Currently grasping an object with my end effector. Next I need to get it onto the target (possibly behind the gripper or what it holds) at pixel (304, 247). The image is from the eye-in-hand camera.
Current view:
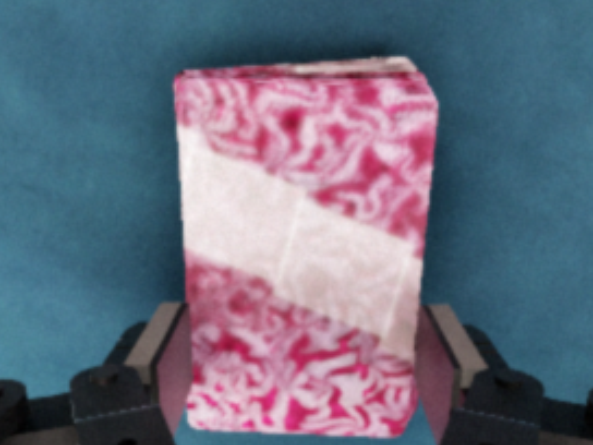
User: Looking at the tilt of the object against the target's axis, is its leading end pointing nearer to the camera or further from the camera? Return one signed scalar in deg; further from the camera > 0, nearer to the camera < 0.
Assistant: 7
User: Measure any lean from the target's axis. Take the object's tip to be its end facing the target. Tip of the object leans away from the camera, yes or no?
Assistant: Yes
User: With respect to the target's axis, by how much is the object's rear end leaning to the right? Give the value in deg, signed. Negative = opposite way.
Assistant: -1
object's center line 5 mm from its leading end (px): (304, 265)
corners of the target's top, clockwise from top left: (175, 76), (425, 67), (409, 385), (207, 391)
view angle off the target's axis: 21°
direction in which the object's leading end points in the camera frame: [0.02, -0.29, 0.96]
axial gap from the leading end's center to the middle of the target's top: 7.8 mm
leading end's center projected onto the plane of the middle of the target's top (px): (304, 248)
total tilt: 7°
